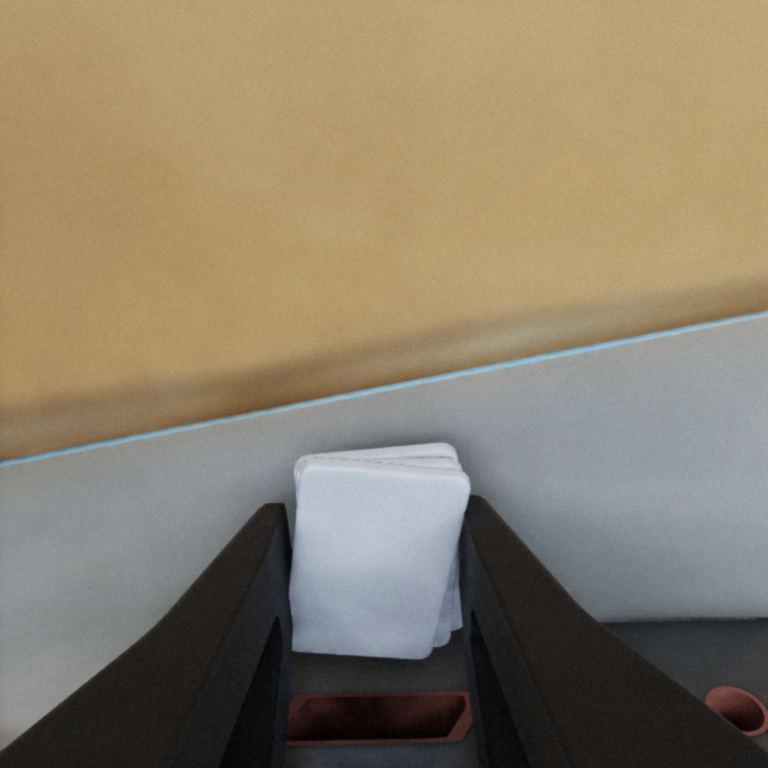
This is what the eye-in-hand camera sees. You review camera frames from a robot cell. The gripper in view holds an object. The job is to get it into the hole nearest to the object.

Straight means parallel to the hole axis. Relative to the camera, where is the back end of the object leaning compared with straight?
Toward the camera
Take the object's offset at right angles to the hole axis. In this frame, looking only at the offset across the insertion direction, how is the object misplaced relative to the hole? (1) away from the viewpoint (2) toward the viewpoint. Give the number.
1
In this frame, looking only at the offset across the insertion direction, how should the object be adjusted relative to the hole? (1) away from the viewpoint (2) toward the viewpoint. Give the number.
2
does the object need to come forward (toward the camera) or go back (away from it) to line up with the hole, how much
forward, 6 mm
